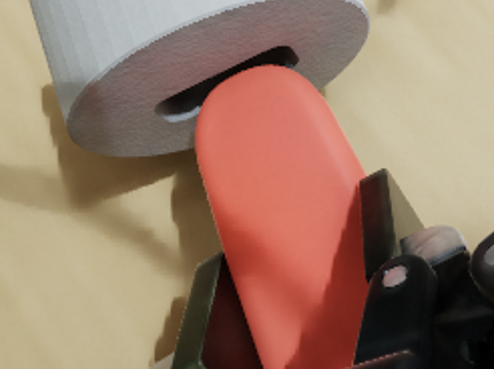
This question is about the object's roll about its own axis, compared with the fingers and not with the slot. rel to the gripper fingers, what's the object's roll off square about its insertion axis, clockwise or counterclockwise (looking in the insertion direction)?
clockwise
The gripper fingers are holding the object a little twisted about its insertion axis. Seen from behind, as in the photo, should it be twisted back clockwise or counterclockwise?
Counterclockwise
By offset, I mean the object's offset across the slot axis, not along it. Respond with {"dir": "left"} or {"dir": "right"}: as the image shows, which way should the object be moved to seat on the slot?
{"dir": "left"}
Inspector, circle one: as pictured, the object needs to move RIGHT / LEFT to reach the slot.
Left
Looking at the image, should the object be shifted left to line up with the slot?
Yes
